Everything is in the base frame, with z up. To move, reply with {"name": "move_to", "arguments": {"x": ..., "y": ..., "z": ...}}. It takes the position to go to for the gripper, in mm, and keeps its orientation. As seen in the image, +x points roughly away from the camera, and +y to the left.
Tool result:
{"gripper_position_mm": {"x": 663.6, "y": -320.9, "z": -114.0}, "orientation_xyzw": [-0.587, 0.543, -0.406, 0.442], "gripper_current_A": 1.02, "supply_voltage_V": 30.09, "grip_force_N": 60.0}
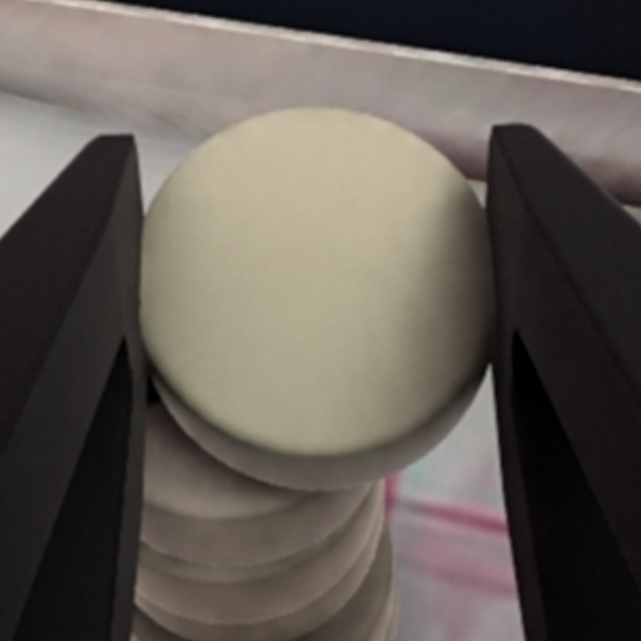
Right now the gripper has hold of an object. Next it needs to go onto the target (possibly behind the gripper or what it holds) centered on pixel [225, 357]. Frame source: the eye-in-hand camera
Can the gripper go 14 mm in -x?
{"name": "move_to", "arguments": {"x": 649.6, "y": -320.9, "z": -114.0}}
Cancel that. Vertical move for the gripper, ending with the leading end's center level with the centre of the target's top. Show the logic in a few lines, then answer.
Now at {"x": 663.6, "y": -320.9, "z": -114.0}
Move by {"x": 0.0, "y": 0.0, "z": -6.0}
x: 663.6 + 0.0 = 663.6
y: -320.9 + 0.0 = -320.9
z: -114.0 - 6.0 = -120.0
=> {"name": "move_to", "arguments": {"x": 663.6, "y": -320.9, "z": -120.0}}
